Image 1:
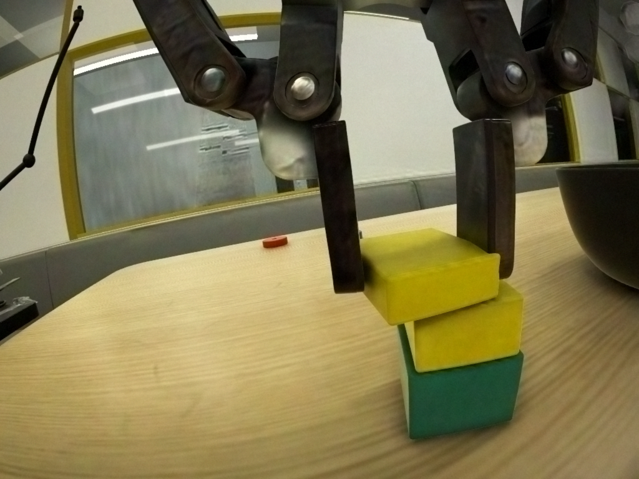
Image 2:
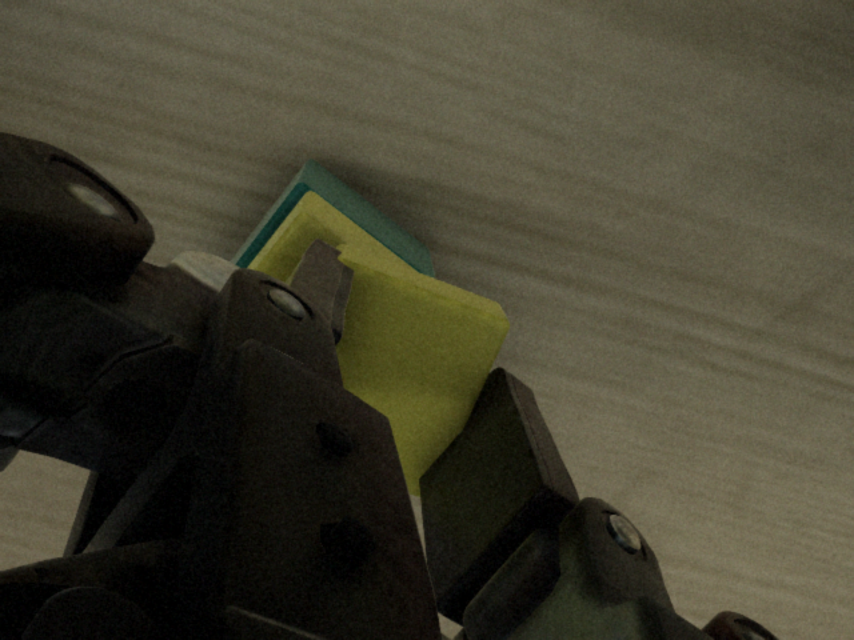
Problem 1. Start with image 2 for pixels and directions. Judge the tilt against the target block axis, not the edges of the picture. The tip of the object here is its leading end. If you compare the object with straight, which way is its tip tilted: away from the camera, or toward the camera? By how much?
Away from the camera, 4 degrees
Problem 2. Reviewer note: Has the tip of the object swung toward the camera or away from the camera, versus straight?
The tip has swung 4° away from the camera.
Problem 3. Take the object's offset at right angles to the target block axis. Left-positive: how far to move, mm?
12.2 mm
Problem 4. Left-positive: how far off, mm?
-12.2 mm
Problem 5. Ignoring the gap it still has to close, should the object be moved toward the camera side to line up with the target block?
Yes
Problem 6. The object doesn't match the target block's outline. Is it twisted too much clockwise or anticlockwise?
anticlockwise
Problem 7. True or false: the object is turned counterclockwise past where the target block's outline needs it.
True
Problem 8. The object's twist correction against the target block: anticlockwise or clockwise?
The twist correction is clockwise.
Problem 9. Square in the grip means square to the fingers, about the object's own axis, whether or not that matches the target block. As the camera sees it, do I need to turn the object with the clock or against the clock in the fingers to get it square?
with
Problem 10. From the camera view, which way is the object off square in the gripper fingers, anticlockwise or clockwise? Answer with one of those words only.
anticlockwise
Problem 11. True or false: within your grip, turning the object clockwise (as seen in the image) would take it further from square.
False
